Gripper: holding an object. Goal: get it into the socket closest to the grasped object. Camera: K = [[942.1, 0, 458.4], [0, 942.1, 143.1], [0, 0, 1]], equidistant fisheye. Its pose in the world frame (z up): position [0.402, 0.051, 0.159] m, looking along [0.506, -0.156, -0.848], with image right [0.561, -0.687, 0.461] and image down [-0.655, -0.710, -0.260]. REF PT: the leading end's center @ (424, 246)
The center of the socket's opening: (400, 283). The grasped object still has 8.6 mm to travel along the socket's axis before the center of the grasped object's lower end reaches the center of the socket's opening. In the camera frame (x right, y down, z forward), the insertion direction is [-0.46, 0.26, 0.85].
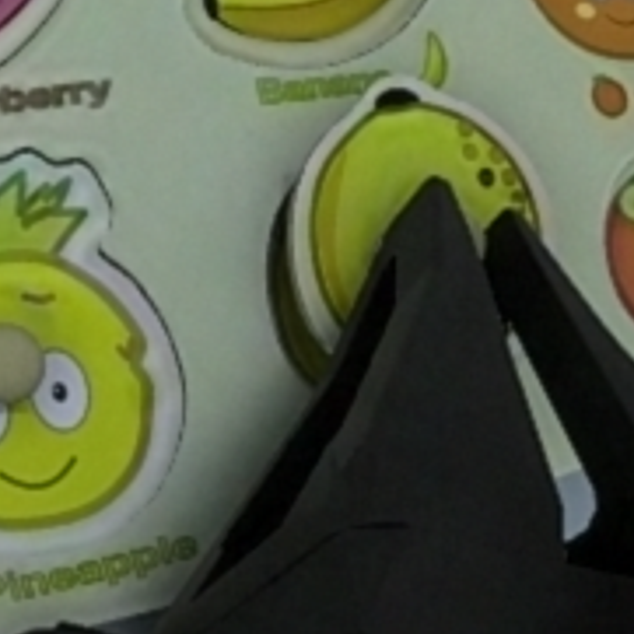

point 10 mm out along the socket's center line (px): (424, 276)
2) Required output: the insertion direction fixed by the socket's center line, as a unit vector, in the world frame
[0.00, 0.00, -1.00]
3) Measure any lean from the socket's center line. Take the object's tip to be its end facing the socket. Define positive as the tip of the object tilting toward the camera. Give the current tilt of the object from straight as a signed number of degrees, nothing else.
-3
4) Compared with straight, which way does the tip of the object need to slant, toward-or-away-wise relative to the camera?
Toward the camera
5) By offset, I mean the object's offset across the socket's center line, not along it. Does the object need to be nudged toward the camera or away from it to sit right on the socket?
Toward it
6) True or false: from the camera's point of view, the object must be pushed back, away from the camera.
False
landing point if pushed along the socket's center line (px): (403, 254)
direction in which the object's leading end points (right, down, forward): [-0.44, 0.20, 0.88]
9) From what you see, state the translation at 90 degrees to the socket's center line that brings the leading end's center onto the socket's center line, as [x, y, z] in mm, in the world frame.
[-4.5, -2.9, 0.0]
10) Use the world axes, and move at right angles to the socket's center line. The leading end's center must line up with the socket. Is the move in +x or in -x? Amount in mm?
-x, 4.5 mm
